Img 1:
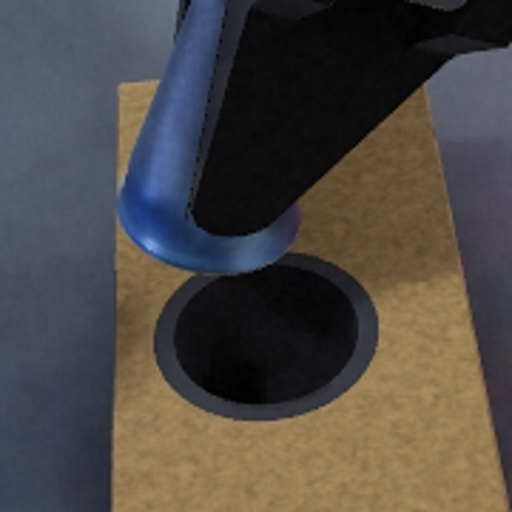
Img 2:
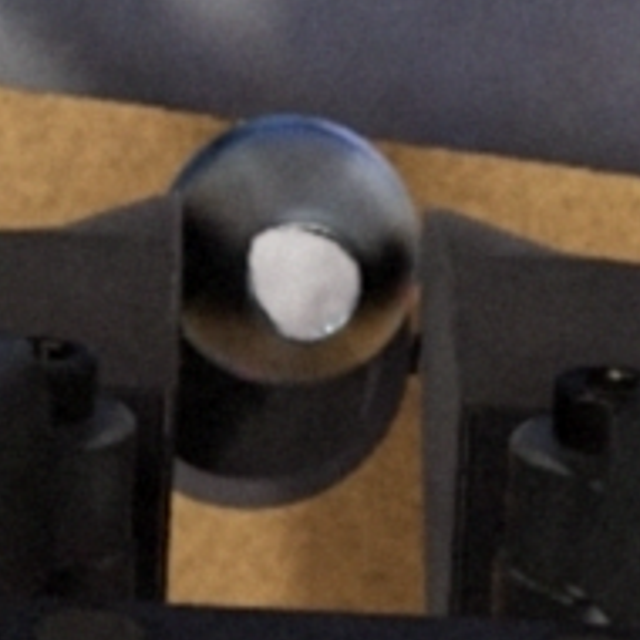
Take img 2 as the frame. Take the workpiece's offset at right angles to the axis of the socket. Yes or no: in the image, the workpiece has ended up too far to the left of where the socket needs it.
No

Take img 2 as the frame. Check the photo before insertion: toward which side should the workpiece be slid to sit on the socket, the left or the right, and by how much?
The left, 2.2 mm

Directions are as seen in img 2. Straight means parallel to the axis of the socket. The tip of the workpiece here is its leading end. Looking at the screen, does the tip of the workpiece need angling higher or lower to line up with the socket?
Lower

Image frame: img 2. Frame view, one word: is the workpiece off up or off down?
up
